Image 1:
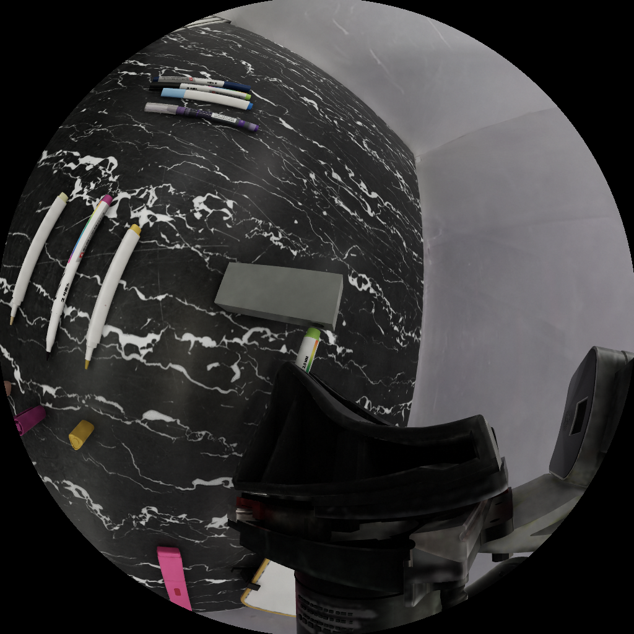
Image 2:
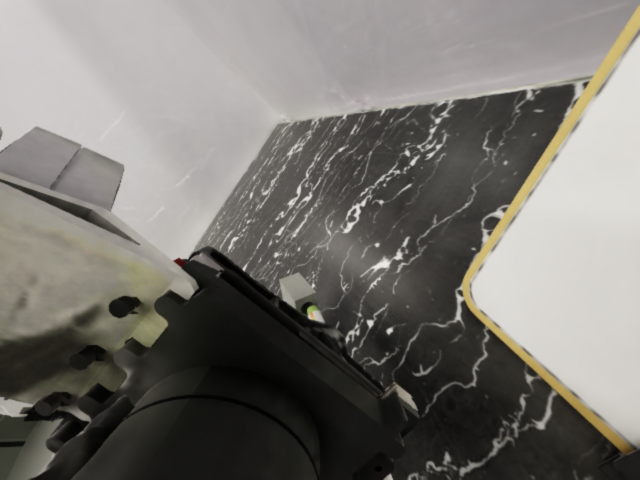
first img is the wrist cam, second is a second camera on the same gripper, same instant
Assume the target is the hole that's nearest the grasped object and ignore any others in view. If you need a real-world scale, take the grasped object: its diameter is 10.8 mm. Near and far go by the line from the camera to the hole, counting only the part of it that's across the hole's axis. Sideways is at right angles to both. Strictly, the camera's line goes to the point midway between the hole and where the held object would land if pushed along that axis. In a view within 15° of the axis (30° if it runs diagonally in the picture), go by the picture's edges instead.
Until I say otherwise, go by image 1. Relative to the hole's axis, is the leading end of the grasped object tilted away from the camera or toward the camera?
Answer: away
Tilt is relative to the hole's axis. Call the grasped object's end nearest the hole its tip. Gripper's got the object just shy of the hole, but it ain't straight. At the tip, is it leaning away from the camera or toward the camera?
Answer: Away
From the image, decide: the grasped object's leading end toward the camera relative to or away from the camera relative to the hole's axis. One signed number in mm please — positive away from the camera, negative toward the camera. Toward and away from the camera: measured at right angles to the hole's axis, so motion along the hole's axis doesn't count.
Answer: 2.8
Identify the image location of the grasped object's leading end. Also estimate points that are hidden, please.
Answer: (314, 330)
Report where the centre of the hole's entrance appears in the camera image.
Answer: (315, 324)
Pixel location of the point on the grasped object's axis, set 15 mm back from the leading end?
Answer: (307, 350)
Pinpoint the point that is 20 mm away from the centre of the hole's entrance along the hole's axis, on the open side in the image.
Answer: (309, 353)
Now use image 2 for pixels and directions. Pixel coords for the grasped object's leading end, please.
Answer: (312, 309)
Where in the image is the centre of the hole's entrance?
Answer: (307, 307)
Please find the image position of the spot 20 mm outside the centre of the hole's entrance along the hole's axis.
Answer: (318, 323)
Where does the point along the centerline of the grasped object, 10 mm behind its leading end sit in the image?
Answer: (315, 318)
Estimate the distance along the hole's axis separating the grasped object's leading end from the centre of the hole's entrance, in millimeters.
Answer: 3.2
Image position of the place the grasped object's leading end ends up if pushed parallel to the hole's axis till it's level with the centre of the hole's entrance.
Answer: (310, 307)
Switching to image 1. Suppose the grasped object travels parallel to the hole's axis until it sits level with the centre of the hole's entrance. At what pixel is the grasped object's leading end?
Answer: (315, 325)
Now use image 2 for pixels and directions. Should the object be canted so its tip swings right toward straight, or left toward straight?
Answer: Left
